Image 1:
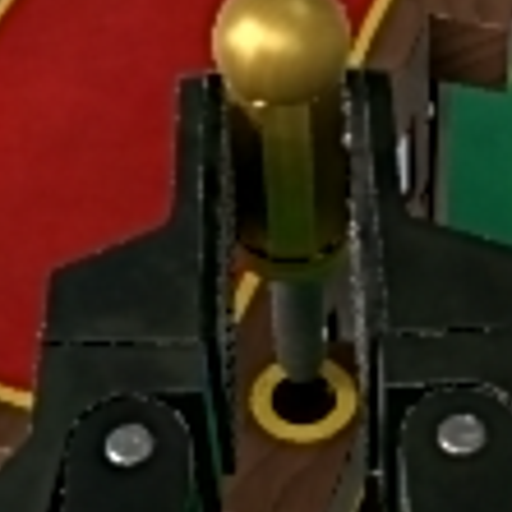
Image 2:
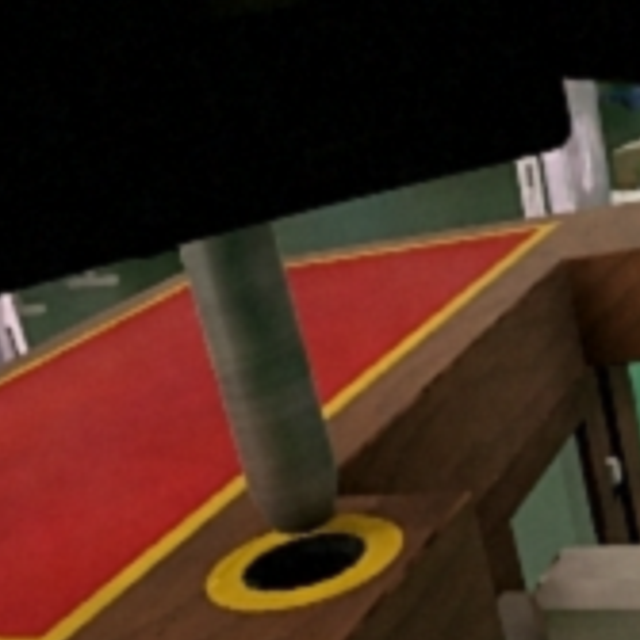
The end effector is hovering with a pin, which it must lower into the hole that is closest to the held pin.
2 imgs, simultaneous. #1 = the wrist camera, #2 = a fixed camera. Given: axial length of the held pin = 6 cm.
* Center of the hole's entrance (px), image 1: (303, 398)
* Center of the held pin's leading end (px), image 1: (302, 372)
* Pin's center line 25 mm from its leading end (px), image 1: (293, 233)
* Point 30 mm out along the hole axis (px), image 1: (292, 234)
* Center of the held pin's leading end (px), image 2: (305, 524)
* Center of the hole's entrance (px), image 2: (304, 560)
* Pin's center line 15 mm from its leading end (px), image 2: (246, 309)
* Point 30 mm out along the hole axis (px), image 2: (170, 94)
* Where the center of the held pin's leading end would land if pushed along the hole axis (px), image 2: (309, 539)
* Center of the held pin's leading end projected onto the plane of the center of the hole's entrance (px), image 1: (302, 377)
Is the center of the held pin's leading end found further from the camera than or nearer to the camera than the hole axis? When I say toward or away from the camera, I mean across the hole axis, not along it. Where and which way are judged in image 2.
Further
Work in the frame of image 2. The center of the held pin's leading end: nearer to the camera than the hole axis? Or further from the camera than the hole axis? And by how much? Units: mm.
3 mm further
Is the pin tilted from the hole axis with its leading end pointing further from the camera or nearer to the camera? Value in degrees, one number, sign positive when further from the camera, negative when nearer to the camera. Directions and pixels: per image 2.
-1
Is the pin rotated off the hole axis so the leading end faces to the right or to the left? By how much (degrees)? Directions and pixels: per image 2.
0°
